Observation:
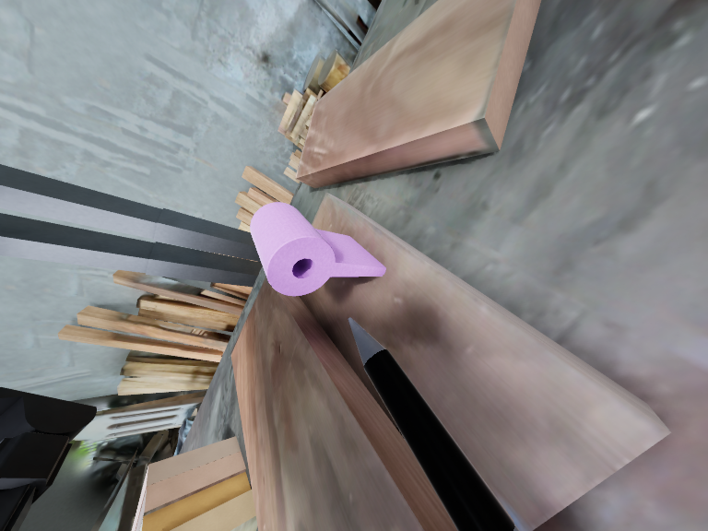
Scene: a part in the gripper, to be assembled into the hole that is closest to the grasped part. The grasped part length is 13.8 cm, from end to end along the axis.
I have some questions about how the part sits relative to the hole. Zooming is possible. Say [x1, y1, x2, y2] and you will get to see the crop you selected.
[260, 210, 460, 410]
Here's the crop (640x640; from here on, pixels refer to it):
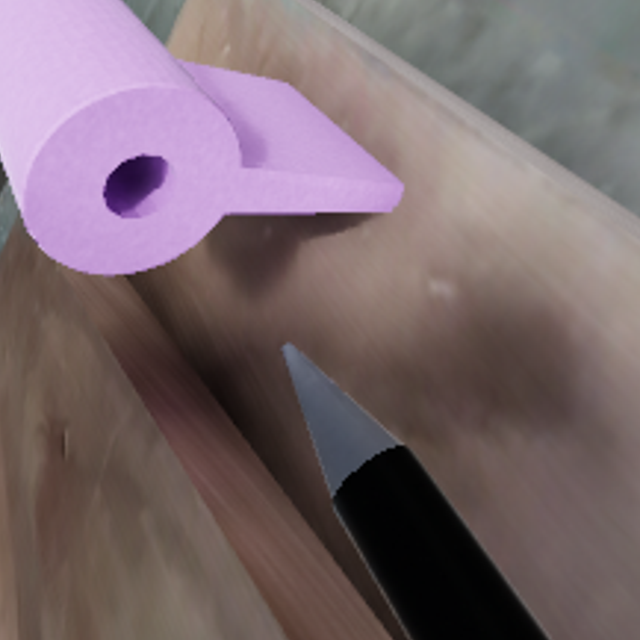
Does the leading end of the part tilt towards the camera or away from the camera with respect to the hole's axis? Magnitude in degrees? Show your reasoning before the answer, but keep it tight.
If it were straight, the part would be seen about 56° from end-on
It's seen about 59° from end-on
Its back end leans 59 - 56 = 3° away from the camera, so its leading end points towards the camera
Final answer: towards, 3 degrees
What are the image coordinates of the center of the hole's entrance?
[141, 187]
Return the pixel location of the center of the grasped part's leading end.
[286, 346]
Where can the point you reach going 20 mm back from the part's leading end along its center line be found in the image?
[420, 551]
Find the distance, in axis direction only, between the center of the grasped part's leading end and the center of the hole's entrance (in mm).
28.6 mm
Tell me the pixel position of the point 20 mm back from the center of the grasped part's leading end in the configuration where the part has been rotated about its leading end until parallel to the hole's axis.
[422, 544]
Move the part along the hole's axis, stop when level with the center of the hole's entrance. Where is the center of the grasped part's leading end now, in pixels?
[173, 183]
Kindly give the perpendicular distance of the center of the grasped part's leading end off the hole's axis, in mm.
4.1 mm
